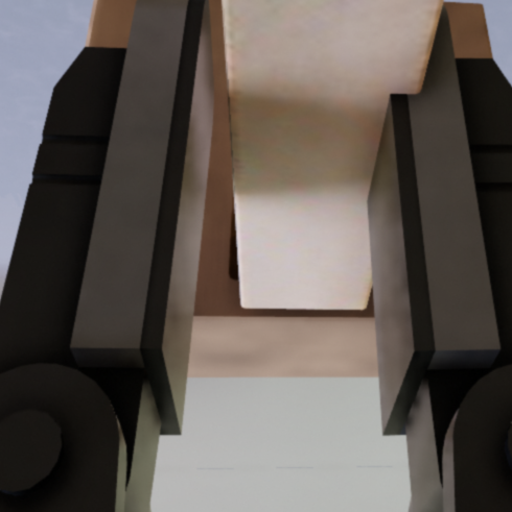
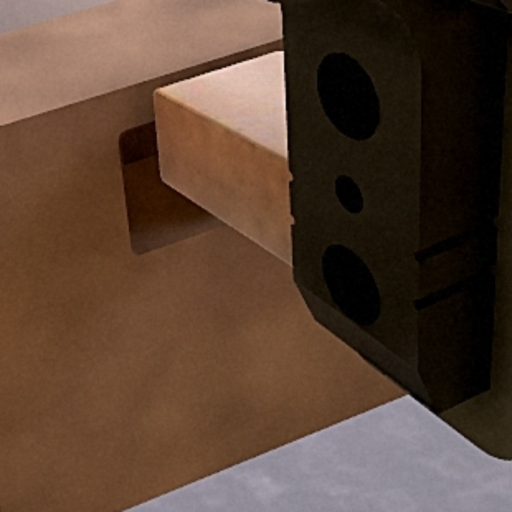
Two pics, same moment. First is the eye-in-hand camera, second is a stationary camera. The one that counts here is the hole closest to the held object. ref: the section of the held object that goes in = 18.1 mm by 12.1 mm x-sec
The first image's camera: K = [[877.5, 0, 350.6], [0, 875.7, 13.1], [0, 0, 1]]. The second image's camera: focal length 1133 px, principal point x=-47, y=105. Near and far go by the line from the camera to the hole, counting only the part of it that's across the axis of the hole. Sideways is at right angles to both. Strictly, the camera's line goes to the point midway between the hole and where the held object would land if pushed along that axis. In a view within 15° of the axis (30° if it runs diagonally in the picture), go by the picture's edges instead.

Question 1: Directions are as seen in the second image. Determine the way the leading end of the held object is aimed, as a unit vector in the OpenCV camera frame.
[-0.38, -0.31, 0.87]

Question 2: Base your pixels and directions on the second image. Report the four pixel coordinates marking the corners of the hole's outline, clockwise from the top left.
x=117, y=132, x=288, y=77, x=294, y=200, x=132, y=257

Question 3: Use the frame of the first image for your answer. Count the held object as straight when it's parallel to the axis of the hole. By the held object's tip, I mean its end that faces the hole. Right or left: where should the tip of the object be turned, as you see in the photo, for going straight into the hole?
left

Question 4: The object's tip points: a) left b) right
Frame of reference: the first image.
b

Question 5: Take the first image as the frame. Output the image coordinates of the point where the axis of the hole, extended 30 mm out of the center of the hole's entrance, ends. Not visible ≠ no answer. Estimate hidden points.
x=330, y=120

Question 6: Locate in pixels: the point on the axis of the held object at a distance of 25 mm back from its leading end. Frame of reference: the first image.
x=312, y=190

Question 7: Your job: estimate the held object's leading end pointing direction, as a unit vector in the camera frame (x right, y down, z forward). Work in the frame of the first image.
[-0.08, 0.62, 0.78]

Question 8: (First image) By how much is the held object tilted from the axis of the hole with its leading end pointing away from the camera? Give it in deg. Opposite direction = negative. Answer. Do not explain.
2

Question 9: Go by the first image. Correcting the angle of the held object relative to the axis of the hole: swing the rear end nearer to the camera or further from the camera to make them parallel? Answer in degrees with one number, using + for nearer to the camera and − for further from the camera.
-2

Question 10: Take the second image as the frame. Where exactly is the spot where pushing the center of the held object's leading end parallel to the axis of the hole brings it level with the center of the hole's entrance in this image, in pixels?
x=210, y=108

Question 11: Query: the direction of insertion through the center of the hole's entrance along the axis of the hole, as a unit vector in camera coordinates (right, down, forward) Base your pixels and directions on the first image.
[-0.14, 0.64, 0.76]

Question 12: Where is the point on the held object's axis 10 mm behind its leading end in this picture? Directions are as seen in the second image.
x=271, y=142

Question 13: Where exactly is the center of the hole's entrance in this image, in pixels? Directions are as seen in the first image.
x=307, y=226

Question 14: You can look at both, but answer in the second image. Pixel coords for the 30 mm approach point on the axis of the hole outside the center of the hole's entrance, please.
x=368, y=285

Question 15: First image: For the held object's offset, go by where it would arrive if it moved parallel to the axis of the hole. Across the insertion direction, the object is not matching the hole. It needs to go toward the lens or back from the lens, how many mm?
Back from the lens, 8.0 mm.

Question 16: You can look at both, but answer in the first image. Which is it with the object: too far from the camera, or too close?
Too close to the camera, 8.0 mm.

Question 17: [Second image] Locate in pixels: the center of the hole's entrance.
x=210, y=168

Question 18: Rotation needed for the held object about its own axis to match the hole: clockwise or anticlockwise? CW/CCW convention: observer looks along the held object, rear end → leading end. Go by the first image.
anticlockwise

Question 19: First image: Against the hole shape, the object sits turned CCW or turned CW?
CW

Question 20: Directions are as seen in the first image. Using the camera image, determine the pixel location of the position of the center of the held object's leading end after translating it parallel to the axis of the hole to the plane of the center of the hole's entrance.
x=303, y=275

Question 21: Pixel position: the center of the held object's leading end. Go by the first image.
x=304, y=270

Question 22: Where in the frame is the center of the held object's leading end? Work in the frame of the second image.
x=219, y=114

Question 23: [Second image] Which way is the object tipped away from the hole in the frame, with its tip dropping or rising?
dropping
